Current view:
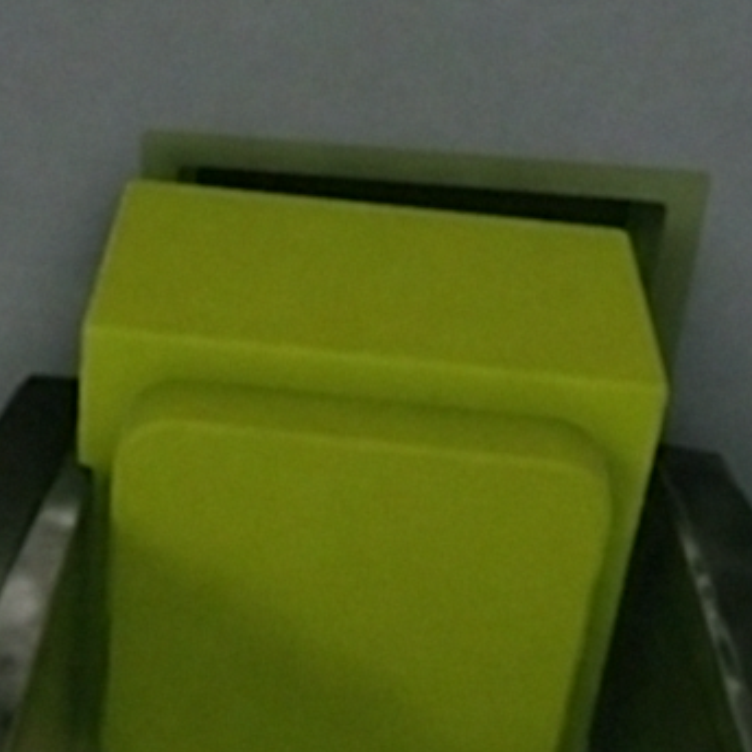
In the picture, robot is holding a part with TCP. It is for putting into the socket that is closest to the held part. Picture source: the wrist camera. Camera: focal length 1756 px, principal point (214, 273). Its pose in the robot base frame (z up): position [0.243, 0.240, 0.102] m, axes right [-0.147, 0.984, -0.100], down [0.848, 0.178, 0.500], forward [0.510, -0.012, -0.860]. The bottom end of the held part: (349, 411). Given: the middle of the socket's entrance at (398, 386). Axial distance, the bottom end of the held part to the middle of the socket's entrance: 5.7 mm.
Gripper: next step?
Shift the part 3 mm right and 2 mm to the far side. Then push it straight in.
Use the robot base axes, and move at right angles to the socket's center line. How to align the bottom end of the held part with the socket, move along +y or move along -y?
+y
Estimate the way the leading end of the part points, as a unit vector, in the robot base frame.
[0.03, -0.01, -1.00]
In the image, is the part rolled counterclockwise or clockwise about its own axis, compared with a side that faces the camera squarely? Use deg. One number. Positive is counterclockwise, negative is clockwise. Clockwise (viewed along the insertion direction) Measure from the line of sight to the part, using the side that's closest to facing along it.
-4
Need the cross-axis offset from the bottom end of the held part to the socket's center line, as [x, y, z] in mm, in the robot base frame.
[1.1, 3.5, 0.0]
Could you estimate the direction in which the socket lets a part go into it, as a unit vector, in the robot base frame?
[0.00, 0.00, -1.00]
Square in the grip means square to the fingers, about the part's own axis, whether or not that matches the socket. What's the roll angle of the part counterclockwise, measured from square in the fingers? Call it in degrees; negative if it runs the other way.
-1
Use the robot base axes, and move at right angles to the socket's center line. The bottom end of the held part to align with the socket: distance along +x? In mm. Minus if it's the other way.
1
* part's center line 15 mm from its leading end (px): (345, 547)
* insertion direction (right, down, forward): [0.10, -0.50, 0.86]
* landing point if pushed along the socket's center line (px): (352, 365)
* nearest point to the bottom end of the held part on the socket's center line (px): (398, 433)
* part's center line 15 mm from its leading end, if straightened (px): (341, 553)
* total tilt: 2 degrees
